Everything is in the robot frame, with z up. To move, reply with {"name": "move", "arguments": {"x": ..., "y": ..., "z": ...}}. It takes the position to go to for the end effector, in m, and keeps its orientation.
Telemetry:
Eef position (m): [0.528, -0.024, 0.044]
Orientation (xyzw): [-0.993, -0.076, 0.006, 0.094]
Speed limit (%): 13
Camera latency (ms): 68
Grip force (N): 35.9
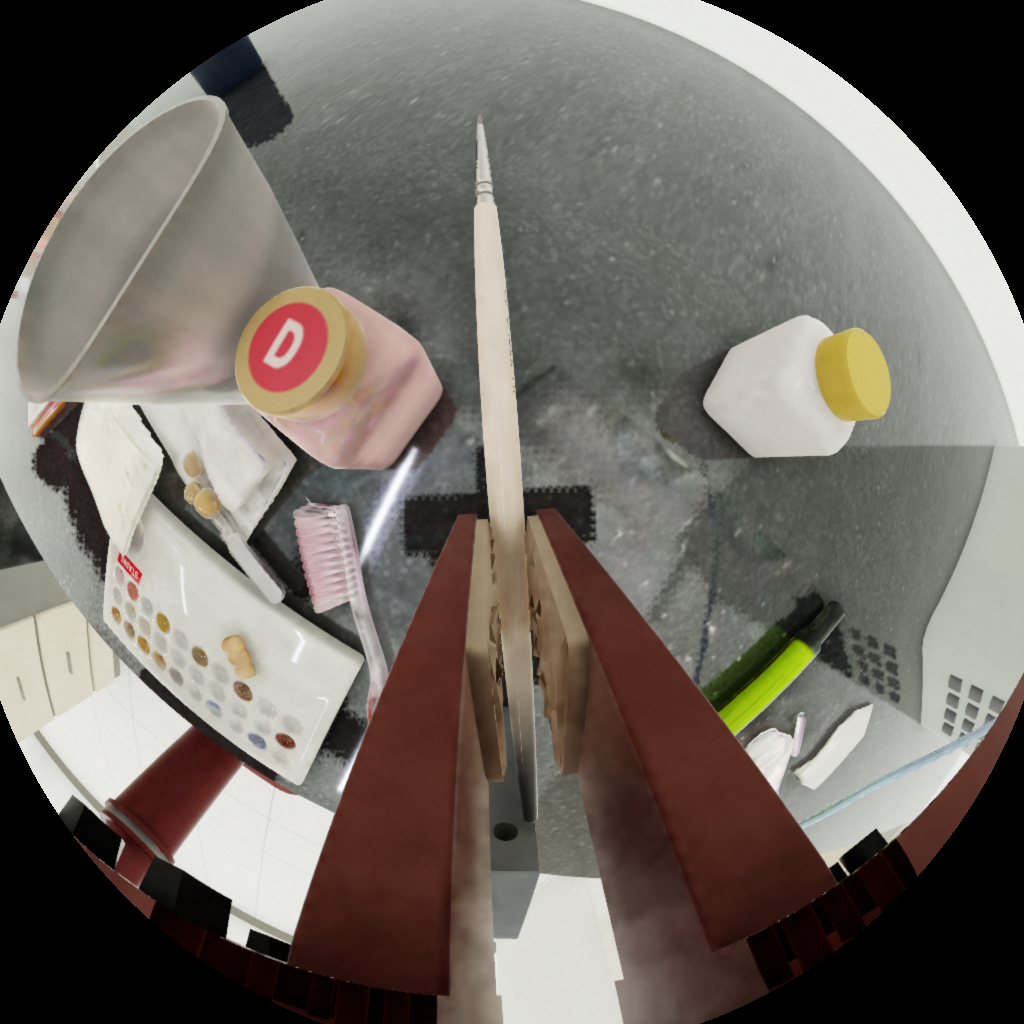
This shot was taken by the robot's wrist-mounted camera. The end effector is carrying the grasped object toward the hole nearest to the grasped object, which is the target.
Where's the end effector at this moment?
[0.528, -0.024, 0.044]
